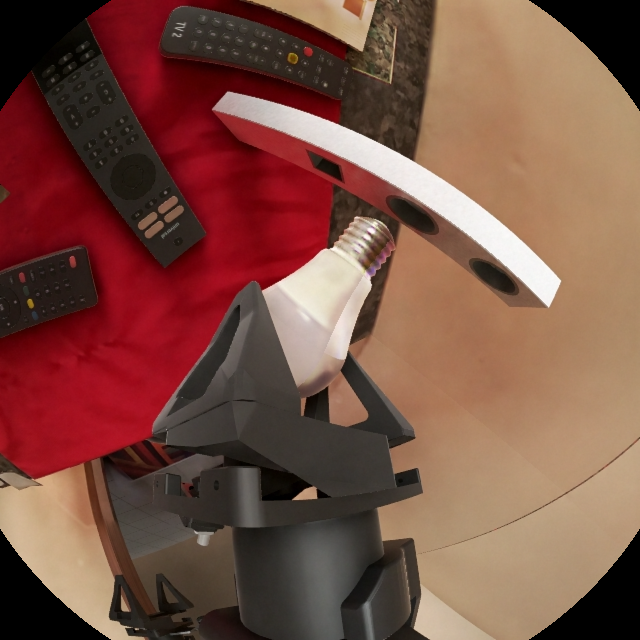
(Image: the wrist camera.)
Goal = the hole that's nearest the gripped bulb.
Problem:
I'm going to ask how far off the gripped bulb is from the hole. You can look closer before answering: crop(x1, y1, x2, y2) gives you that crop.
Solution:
crop(230, 130, 490, 390)
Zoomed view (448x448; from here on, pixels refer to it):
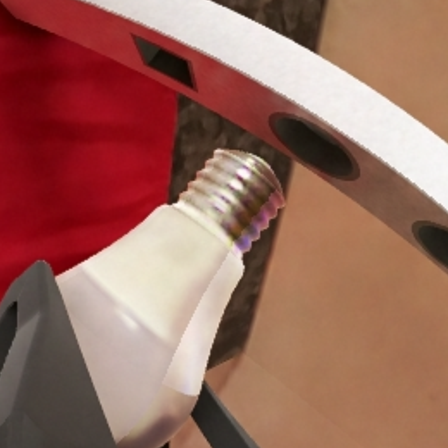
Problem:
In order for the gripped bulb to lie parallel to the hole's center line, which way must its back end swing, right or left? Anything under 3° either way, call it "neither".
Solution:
Right
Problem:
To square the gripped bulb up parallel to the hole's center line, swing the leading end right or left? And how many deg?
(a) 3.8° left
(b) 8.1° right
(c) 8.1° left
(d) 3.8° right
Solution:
a
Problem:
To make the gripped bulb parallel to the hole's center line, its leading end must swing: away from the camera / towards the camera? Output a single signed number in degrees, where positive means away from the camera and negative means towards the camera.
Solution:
-0.5
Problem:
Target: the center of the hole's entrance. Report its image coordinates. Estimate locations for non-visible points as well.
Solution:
(313, 147)
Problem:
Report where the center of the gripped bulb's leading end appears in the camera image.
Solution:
(261, 163)
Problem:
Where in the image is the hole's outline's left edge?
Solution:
(275, 121)
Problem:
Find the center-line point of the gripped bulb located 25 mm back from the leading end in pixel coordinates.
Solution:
(210, 227)
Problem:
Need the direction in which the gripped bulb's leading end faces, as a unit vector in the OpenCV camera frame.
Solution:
[0.61, -0.78, -0.14]
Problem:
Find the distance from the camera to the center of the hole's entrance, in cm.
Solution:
14.6 cm
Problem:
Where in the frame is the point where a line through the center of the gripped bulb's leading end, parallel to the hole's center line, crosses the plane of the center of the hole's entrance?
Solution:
(286, 126)
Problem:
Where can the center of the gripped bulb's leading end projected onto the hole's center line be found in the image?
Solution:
(288, 184)
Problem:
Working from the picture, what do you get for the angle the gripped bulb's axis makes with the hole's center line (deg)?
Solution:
3.8°
